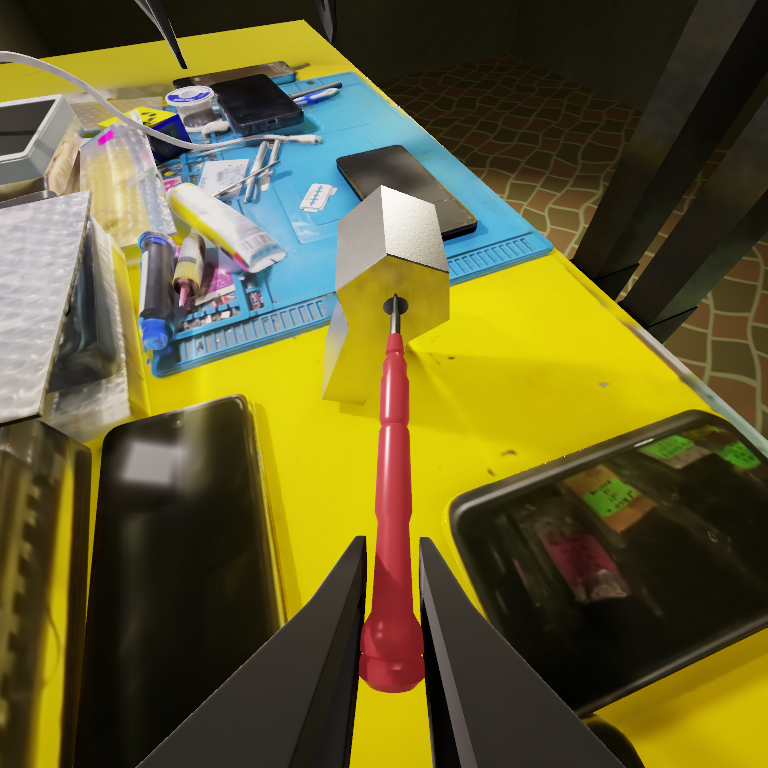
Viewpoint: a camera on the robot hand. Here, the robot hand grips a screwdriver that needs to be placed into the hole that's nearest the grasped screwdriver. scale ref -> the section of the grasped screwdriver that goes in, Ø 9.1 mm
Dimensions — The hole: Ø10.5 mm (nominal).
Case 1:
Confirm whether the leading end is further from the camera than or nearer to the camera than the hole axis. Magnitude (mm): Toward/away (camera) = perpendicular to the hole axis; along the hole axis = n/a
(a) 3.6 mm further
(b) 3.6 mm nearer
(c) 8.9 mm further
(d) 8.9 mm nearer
d

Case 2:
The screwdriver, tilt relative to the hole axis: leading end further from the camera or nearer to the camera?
nearer

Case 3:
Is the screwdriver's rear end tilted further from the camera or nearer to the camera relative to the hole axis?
further

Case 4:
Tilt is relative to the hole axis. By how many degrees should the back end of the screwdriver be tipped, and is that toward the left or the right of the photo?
5°, toward the right.

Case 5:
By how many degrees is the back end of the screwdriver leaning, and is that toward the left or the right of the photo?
5°, toward the left.
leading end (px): x=395, y=292
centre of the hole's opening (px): x=395, y=306
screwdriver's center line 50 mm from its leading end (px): x=394, y=414
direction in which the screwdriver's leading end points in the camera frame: [0.02, -0.91, 0.41]
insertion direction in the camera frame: [-0.05, -0.83, 0.55]
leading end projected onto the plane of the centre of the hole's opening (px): x=395, y=289
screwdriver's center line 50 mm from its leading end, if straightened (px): x=406, y=404
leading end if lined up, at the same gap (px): x=396, y=309
